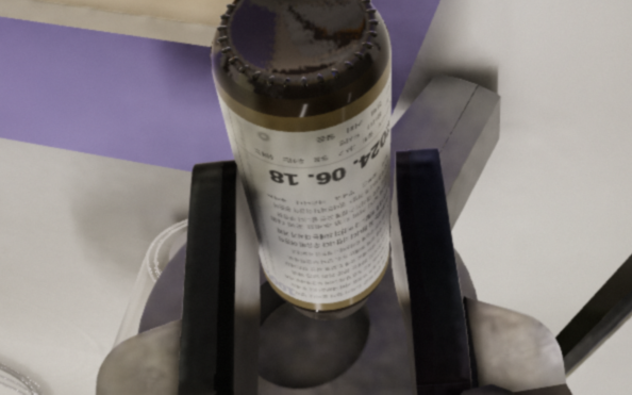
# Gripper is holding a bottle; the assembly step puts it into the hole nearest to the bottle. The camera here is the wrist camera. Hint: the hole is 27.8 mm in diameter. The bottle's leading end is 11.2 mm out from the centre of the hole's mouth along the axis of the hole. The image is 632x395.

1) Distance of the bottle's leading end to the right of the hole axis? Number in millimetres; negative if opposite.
7.9
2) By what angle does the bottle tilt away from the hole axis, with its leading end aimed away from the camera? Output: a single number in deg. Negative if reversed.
3
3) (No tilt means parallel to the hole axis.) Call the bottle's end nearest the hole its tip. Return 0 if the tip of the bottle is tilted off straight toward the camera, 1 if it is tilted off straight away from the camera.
1
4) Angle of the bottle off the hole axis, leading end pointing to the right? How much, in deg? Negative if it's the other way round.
-5
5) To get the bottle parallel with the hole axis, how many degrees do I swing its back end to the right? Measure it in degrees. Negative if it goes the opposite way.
-5
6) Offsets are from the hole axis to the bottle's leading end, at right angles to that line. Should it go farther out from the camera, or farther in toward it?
Farther in toward the camera, 1.8 mm.
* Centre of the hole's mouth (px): [303, 324]
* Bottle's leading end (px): [328, 278]
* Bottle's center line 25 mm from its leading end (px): [320, 212]
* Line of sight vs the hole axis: 28°
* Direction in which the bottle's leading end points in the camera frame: [0.05, 0.56, 0.82]
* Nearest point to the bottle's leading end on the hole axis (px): [293, 299]
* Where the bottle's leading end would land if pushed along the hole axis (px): [336, 304]
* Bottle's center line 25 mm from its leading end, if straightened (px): [306, 209]
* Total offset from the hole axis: 8.1 mm
